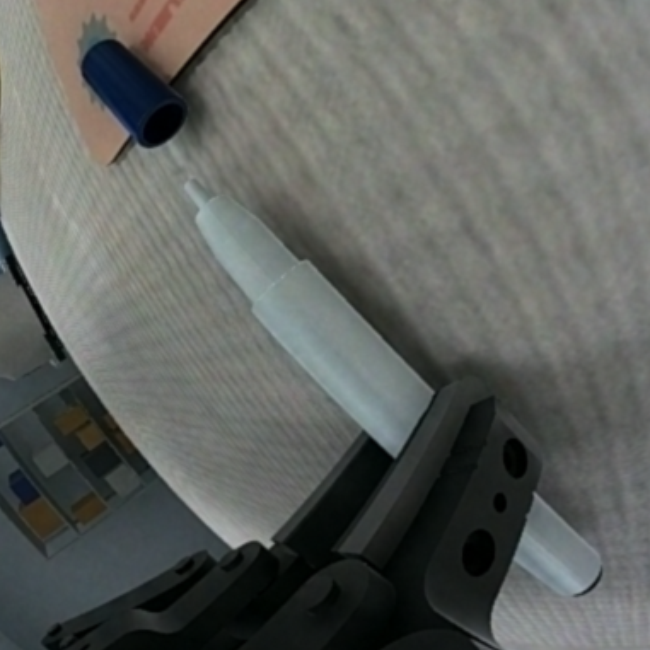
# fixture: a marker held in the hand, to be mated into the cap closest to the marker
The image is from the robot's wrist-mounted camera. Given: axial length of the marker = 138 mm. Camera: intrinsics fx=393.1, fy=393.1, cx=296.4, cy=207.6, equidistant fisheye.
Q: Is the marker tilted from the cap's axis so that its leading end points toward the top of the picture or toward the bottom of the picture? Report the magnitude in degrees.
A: 3° up

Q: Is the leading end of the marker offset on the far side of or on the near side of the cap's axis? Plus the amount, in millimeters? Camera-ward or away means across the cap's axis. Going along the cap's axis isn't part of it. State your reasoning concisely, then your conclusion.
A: Leading end at [189, 183], cap at [163, 123]
Gap along the axis ≈ 19.4 mm
Pushed straight in, it lands at [136, 126]
Its miss has a component of 16.7 px to the near side
Scale that way ≈ 2.56 px/mm
Offset = 16.7 / 2.56 = 6.5 mm
Answer: 6.5 mm to the near side

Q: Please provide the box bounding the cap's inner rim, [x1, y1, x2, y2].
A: [142, 103, 183, 143]

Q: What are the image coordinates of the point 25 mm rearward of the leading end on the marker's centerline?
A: [273, 279]
